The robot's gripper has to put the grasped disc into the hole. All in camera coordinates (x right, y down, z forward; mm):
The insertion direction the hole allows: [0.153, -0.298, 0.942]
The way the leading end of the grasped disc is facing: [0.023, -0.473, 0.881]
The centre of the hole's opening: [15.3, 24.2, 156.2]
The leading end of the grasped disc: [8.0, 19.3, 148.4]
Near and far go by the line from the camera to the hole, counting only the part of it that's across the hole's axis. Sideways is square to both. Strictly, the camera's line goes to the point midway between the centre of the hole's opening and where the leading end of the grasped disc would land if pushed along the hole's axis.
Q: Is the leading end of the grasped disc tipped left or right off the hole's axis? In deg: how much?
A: Left, 9°

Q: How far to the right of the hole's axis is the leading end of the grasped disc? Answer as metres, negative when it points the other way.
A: -0.007

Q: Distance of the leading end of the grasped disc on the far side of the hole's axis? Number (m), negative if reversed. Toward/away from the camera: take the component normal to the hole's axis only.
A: -0.006

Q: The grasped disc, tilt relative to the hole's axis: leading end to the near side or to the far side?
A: Near side
